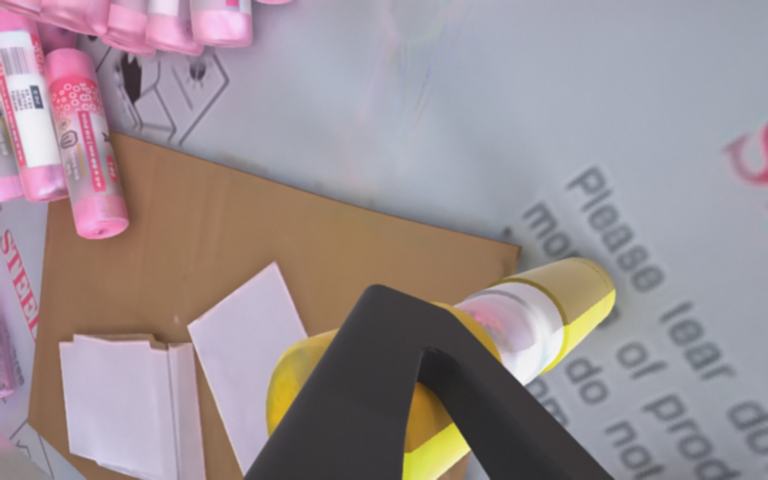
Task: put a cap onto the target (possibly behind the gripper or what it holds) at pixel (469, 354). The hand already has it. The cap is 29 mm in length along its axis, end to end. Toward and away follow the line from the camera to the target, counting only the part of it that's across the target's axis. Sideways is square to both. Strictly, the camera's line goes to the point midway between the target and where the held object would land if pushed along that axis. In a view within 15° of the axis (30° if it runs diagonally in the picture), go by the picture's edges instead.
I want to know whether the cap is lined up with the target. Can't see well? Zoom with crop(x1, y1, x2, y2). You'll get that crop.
crop(340, 230, 590, 480)
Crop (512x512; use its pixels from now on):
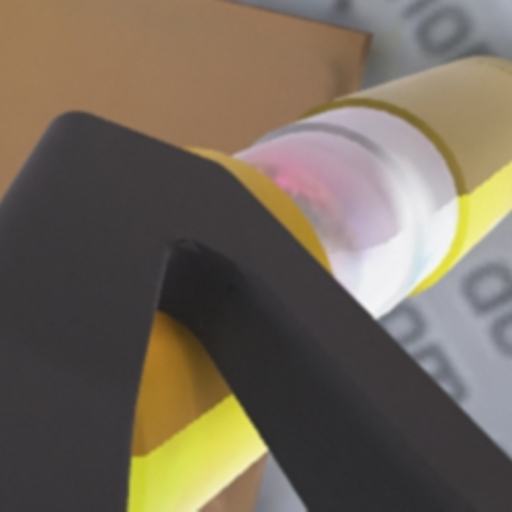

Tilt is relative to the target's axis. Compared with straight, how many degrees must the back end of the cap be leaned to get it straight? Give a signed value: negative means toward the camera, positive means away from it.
-4.0°
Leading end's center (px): (200, 295)
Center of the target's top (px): (265, 255)
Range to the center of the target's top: 10.8 cm
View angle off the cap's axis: 35.5°
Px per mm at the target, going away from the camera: 9.1
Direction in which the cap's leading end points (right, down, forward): [0.59, -0.07, 0.80]
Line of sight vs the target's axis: 27.5°
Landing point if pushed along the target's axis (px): (265, 257)
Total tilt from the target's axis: 4.1°
